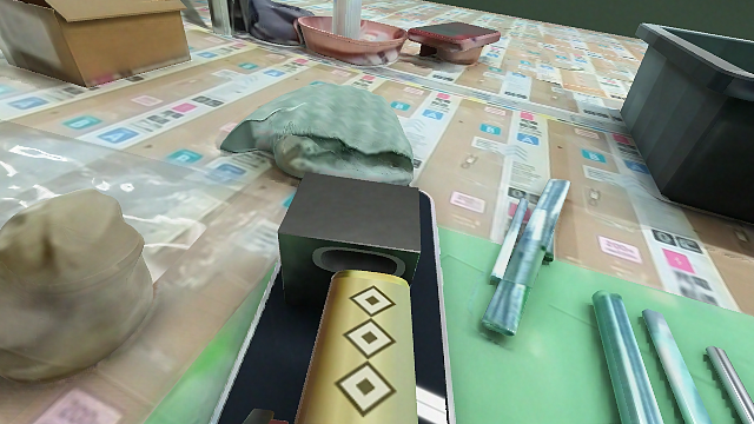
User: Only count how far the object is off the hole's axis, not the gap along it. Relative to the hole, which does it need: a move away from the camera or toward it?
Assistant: away

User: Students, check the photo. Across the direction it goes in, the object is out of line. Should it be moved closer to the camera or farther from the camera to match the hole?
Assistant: Farther

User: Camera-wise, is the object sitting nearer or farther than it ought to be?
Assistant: nearer

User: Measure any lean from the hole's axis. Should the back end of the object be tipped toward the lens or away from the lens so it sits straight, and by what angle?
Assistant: Away from the lens, 10.8°

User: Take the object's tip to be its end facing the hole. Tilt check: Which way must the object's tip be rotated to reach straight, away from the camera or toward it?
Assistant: The tip must be rotated 10.8° toward the camera.

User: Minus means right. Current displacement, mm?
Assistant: -4.8 mm

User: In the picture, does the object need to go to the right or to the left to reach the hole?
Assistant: It needs to go to the left.

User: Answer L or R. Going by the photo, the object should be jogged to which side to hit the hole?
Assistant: L
